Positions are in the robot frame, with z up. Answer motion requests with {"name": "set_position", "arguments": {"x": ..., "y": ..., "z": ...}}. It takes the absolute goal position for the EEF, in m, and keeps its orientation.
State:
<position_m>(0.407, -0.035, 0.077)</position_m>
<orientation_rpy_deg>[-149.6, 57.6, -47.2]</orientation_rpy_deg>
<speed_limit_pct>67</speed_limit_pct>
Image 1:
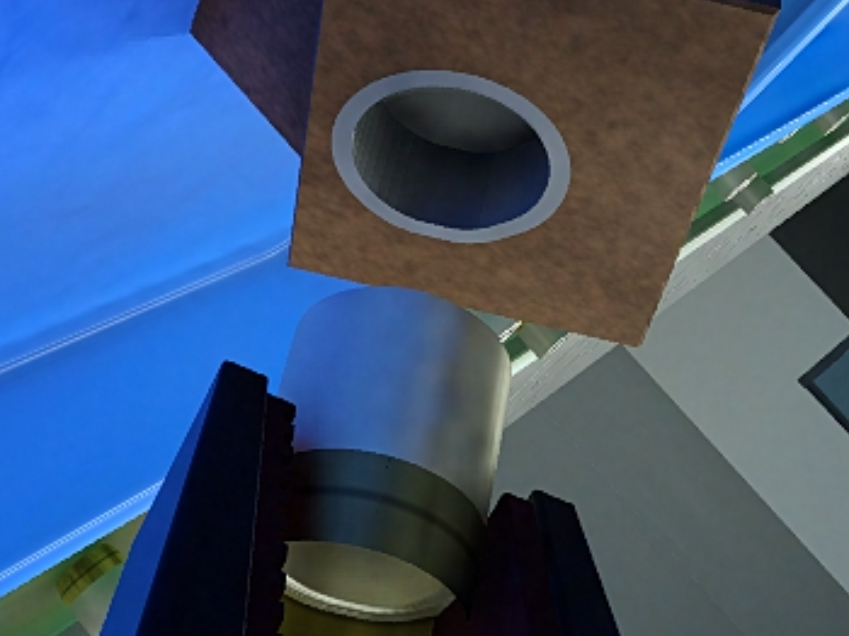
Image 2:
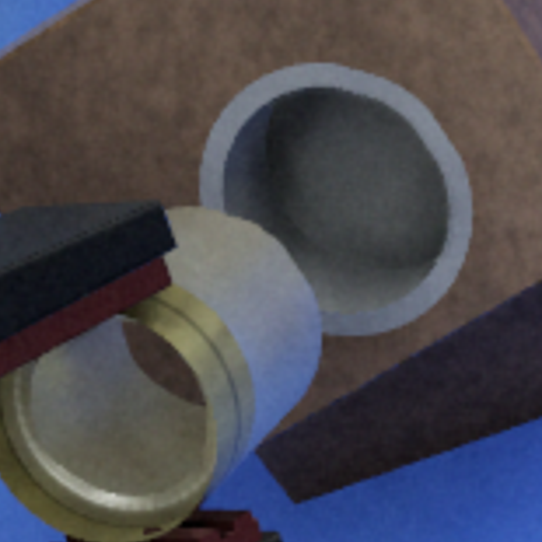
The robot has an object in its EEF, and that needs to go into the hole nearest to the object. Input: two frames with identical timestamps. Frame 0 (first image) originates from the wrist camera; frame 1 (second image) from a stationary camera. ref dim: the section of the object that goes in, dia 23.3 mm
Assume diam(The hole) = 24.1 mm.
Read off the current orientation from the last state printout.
[-149.6, 57.6, -47.2]

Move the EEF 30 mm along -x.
{"name": "set_position", "arguments": {"x": 0.377, "y": -0.035, "z": 0.077}}
